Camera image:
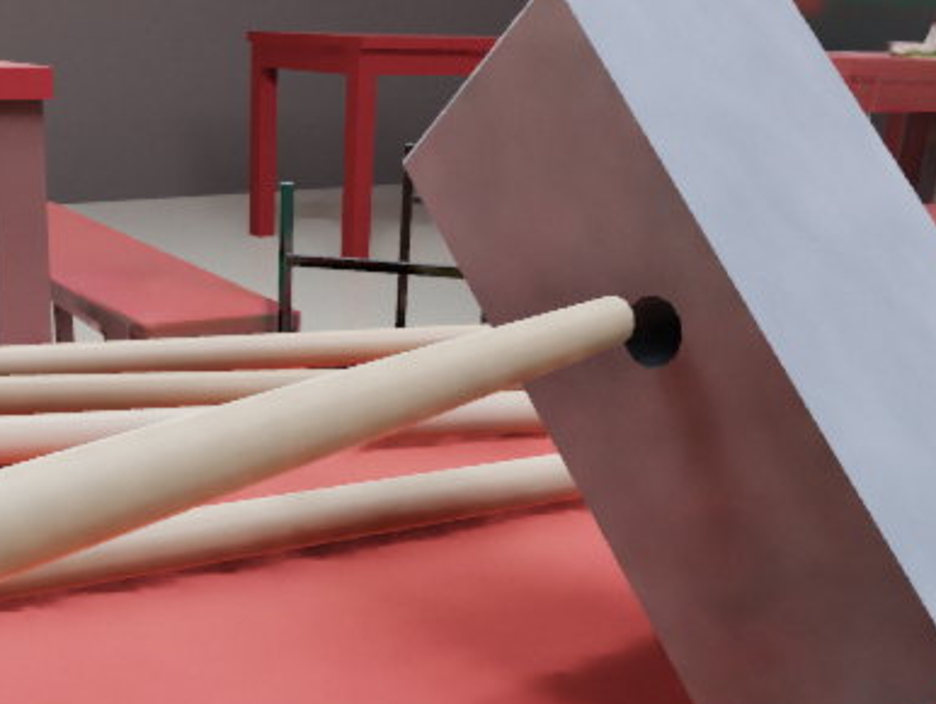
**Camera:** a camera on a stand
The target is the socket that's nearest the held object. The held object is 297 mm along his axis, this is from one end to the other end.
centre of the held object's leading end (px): (617, 319)
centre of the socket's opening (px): (652, 332)
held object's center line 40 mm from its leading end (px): (274, 433)
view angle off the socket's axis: 38 degrees
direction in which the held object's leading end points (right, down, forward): [0.73, -0.31, 0.61]
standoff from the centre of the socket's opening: 6 mm
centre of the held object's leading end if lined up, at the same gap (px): (609, 339)
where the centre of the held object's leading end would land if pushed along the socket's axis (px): (659, 312)

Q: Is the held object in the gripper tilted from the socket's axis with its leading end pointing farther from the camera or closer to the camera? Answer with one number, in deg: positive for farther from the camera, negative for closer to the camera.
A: +3

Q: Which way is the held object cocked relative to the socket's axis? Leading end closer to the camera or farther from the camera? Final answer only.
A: farther

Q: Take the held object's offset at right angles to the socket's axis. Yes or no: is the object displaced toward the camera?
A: Yes

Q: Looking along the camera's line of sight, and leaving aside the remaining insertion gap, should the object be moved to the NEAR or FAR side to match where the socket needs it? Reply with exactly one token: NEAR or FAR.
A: FAR

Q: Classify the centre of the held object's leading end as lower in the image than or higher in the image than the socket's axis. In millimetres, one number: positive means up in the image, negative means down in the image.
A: +2

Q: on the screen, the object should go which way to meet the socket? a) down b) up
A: a

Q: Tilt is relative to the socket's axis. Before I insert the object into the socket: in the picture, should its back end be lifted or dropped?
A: Lifted

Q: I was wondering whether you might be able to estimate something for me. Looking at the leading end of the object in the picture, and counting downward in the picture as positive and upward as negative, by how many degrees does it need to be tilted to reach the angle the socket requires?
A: +6°
